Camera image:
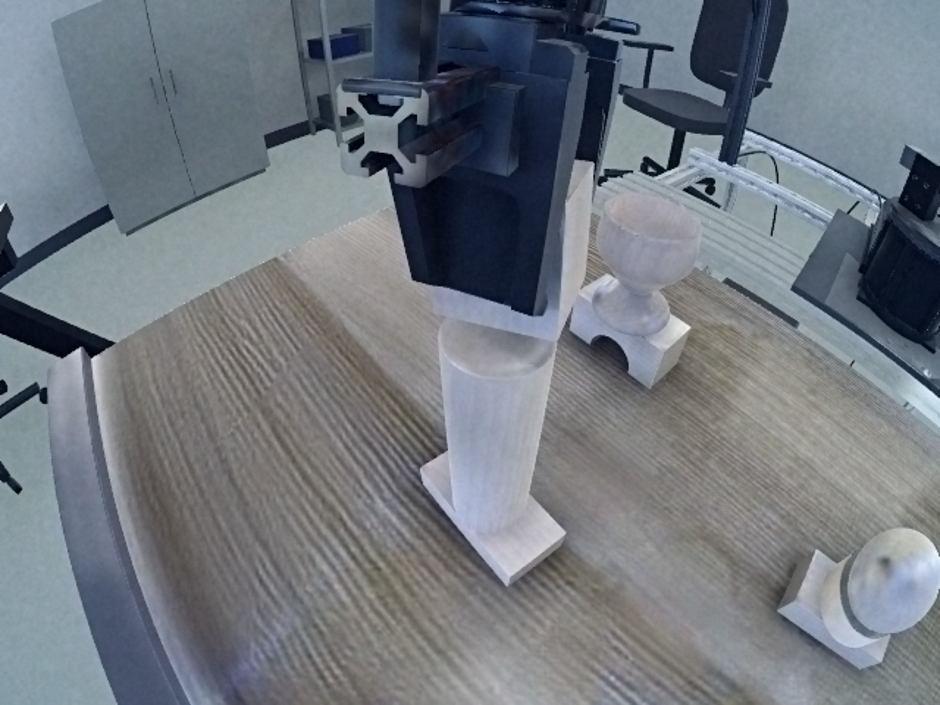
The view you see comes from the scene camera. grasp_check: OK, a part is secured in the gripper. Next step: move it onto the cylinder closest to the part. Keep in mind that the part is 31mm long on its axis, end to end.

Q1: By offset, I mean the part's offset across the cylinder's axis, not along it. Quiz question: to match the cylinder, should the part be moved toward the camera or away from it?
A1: Toward it

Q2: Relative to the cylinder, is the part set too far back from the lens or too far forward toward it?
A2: Too far back from the lens, 5.0 mm.

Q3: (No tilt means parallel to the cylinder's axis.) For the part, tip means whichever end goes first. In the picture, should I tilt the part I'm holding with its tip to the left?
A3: Yes

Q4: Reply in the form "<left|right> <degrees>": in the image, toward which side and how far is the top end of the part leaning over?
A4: left 3

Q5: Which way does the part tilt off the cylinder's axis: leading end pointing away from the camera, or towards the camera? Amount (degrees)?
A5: Towards, 5 deg

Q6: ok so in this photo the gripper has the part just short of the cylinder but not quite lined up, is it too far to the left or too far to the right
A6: too far to the right

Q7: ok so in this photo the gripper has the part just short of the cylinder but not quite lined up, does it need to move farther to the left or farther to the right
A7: farther to the left

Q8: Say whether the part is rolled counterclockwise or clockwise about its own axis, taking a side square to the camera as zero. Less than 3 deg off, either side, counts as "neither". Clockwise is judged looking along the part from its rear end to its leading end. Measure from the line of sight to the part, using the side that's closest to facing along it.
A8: Clockwise
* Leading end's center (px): (514, 294)
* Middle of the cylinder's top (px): (497, 333)
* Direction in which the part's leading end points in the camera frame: [0.05, 0.76, 0.65]
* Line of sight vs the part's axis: 57 deg
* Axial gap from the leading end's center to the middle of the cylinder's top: 8.5 mm
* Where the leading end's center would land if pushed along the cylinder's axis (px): (512, 320)
